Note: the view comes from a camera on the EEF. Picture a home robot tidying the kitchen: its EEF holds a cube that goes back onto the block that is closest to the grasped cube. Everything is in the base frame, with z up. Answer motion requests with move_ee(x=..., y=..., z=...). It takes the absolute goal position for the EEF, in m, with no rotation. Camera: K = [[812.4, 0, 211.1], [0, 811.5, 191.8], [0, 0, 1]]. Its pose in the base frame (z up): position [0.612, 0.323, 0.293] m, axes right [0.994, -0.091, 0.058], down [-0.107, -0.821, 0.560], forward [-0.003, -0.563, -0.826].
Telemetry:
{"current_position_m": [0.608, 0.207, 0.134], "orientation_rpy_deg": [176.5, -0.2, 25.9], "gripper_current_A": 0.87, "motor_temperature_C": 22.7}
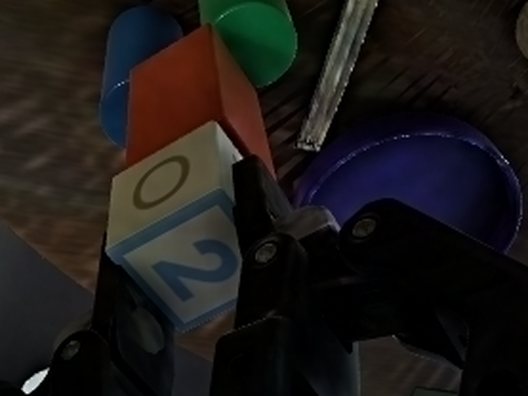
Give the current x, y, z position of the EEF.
[0.608, 0.207, 0.134]
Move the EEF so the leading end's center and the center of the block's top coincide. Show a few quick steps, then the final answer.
Now at [0.608, 0.207, 0.134]
Move by [0.002, 0.000, -0.002]
x: 0.608 + 0.002 = 0.610
y: 0.207 + 0.000 = 0.207
z: 0.134 - 0.002 = 0.132
Answer: move_ee(x=0.610, y=0.207, z=0.132)
